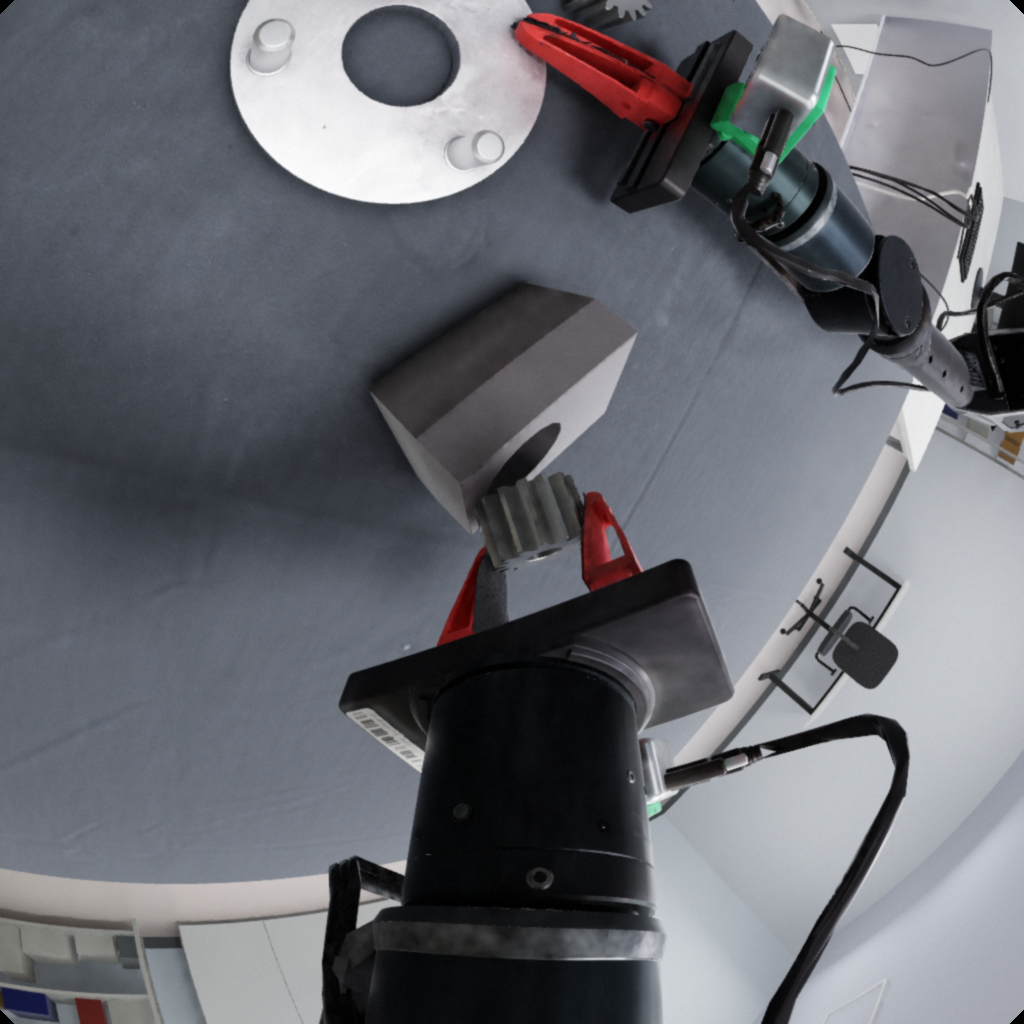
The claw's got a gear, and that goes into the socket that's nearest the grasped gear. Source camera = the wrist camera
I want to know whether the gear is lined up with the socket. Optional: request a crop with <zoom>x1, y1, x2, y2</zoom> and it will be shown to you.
<zoom>370, 390, 600, 620</zoom>
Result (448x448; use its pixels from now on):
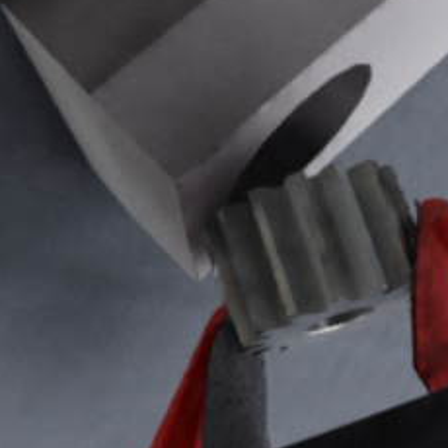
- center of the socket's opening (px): [301, 140]
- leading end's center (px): [299, 204]
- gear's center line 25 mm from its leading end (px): [337, 317]
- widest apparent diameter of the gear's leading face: 202 px
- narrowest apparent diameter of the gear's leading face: 59 px
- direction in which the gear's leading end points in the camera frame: [-0.31, -0.91, 0.26]
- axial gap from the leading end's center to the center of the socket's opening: 9.4 mm
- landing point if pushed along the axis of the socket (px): [267, 174]
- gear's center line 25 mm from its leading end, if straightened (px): [385, 288]

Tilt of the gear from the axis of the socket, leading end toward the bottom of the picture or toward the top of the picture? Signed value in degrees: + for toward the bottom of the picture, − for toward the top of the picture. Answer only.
-25.5

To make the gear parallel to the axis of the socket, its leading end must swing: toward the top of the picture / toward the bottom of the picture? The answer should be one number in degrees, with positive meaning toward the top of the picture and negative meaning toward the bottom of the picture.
-25.5

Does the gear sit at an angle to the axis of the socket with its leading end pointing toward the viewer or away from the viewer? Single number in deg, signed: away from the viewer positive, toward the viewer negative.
8.0

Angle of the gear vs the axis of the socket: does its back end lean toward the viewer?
yes
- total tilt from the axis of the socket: 26.6°
